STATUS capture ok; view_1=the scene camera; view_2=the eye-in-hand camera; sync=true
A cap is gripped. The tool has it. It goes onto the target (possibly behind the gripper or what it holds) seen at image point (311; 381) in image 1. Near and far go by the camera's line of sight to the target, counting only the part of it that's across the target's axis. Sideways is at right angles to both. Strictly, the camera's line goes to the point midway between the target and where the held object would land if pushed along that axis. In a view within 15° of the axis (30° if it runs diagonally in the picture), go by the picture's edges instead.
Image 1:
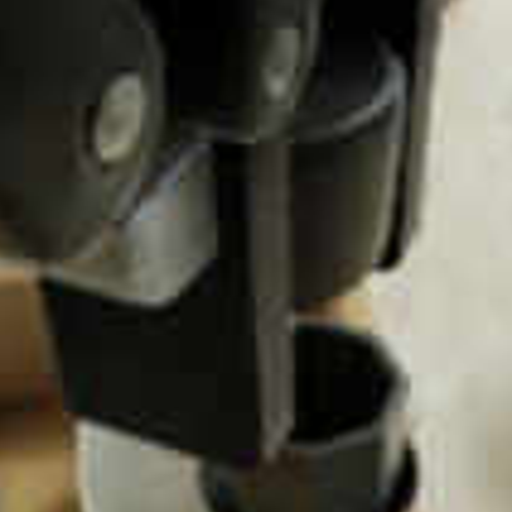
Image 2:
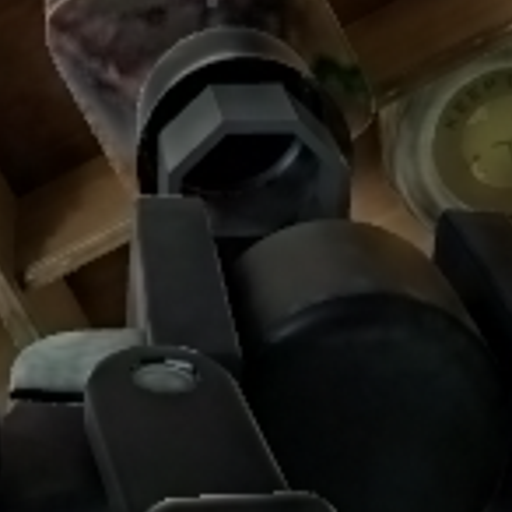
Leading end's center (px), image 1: [248, 230]
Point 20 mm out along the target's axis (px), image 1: [316, 241]
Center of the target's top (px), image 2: [259, 208]
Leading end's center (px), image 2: [328, 346]
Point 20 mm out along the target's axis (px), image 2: [285, 282]
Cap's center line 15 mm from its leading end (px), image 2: [359, 424]
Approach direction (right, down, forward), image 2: [-0.04, -0.21, 0.98]
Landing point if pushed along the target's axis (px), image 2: [293, 254]
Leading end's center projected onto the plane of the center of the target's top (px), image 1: [250, 393]
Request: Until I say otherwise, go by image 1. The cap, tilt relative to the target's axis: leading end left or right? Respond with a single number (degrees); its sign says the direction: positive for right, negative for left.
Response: +1
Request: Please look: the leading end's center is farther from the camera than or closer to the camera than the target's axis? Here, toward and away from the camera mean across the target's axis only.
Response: Closer
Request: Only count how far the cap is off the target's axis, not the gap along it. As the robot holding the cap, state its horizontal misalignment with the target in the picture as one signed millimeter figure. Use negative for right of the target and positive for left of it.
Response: +6.7 mm
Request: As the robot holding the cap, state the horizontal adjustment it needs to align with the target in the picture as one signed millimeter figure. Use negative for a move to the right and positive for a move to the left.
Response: -6.7 mm
